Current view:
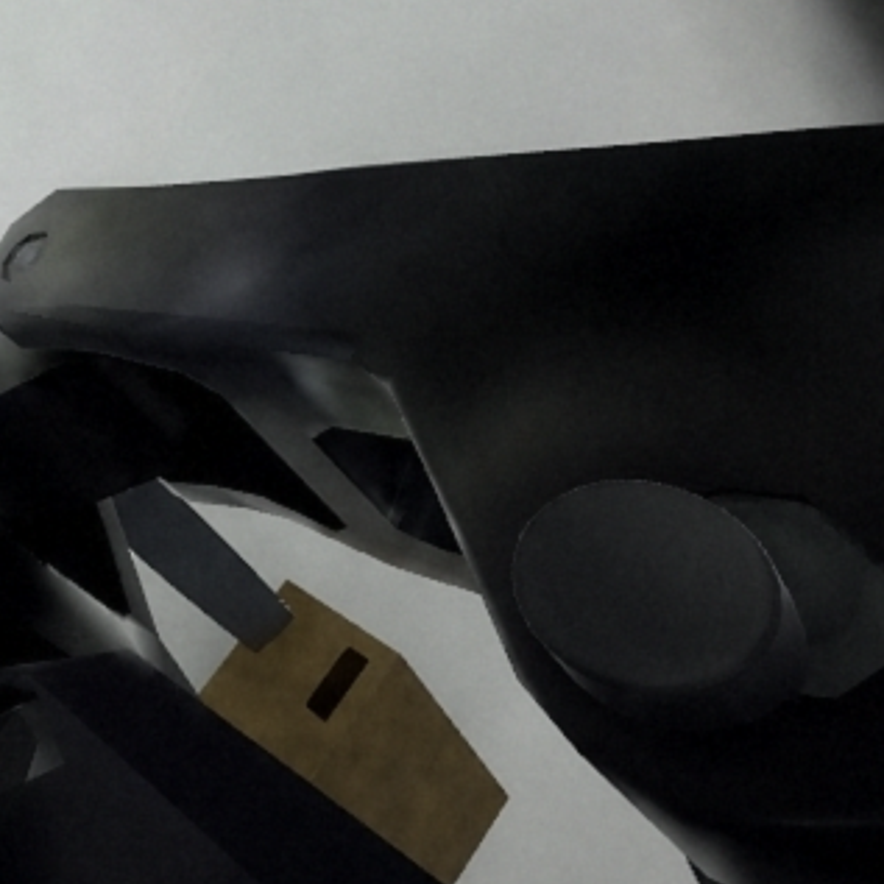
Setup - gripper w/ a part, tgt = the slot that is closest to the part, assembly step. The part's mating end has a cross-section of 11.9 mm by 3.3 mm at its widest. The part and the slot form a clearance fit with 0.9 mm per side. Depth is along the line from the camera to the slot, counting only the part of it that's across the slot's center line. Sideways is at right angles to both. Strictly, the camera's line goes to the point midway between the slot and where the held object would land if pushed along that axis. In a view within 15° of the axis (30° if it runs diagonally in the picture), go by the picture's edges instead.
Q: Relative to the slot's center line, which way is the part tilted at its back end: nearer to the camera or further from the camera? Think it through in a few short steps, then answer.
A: Leading end at (272, 630)
30 mm back along its center line: (176, 542)
If it were straight, that would be at (190, 535)
The difference has a component of 5.5 px further from the camera
At about 4.47 px/mm, that's 5.5 / 4.47 = 1.2 mm
Its back end leans asin(1.2 / 30) = 2° that way, so its leading end points nearer to the camera
So: further
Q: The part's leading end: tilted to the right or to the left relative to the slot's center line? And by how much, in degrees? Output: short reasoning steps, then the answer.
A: Leading end at (272, 630)
30 mm back along its center line: (176, 542)
If it were straight, that would be at (190, 535)
The difference has a component of 15.9 px to the left
At about 5.91 px/mm, that's 15.9 / 5.91 = 2.7 mm
Its back end leans asin(2.7 / 30) = 5° that way, so its leading end points to the right
So: 5° right
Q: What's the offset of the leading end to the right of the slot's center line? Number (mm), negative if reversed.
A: -2.8
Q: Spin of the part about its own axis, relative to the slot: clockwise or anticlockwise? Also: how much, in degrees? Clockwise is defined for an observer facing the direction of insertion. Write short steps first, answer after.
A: Across its leading end, its midline runs from (252, 649) to (292, 611)
Matched to the slot, that would run from (256, 654) to (287, 607)
So it's rolled about 15° clockwise
So: 15° clockwise
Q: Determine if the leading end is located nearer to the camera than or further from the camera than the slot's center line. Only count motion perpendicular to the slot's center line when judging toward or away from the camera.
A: further
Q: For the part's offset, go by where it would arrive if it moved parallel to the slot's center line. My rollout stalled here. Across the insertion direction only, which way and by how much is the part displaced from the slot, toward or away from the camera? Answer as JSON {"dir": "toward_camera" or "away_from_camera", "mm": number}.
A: {"dir": "away_from_camera", "mm": 7.1}
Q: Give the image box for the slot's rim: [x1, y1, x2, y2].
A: [304, 644, 370, 722]
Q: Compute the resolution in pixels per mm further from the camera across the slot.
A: 5.5
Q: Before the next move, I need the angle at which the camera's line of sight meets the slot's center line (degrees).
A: 34
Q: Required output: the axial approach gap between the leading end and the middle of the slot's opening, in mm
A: 12.0
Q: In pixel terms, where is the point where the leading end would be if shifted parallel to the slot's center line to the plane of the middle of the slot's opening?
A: (301, 664)
